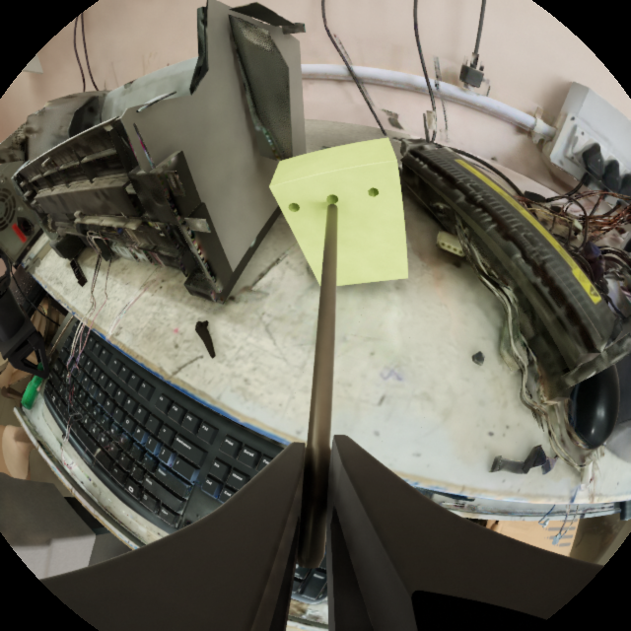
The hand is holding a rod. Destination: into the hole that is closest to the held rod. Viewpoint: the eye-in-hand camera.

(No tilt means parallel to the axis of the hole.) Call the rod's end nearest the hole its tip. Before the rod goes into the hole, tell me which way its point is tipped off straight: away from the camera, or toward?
Away
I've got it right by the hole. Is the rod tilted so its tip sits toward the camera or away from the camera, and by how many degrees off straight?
Tip away from the camera, 9°
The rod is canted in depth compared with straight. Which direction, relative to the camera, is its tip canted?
Away from the camera
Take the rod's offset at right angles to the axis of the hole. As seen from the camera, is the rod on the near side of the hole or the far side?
far
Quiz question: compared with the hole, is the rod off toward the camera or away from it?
Away from it
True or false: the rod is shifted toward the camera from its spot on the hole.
False
